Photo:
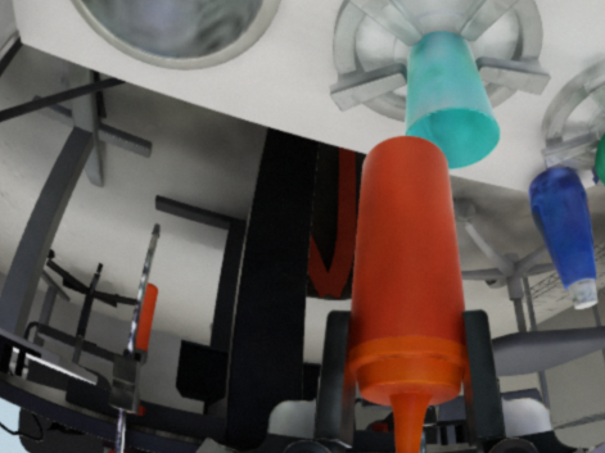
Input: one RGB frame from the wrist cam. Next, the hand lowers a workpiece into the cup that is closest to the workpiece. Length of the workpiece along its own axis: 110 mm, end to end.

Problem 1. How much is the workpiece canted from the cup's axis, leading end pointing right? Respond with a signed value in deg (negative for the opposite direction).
-1
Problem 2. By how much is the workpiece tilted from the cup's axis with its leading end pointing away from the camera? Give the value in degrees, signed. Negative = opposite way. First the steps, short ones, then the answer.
If it were straight, the workpiece would be seen about 54° from end-on
It's seen about 40° from end-on
Its tail end leans 54 - 40 = 14° towards the camera, so its leading end points away from the camera
So: 14
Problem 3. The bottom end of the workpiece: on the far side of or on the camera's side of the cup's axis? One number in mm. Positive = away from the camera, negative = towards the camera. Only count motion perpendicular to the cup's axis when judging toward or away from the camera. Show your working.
Leading end at (405, 168), cup at (452, 141)
Gap along the axis ≈ 30.4 mm
Pushed straight in, it lands at (402, 114)
Its miss has a component of 31.5 px towards the camera
Scale that way ≈ 1.38 px/mm
Offset = 31.5 / 1.38 = 22.8 mm
So: -22.8
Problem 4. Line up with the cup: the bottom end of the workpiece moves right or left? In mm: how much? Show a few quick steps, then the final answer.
Leading end at (405, 168), cup at (452, 141)
Gap along the axis ≈ 30.4 mm
Pushed straight in, it lands at (402, 114)
Its miss has a component of 46.7 px left
Scale that way ≈ 2.11 px/mm
Offset = 46.7 / 2.11 = 22.1 mm
So: Right, 22.1 mm
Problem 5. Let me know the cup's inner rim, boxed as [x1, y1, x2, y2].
[406, 109, 497, 168]
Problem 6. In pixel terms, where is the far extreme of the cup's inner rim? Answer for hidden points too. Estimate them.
(453, 168)
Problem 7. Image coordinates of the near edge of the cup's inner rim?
(451, 109)
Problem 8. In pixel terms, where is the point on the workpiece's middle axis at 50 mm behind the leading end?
(410, 266)
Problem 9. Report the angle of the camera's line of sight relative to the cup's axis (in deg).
51 degrees
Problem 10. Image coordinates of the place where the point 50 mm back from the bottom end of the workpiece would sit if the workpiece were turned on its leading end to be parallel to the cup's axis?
(411, 284)
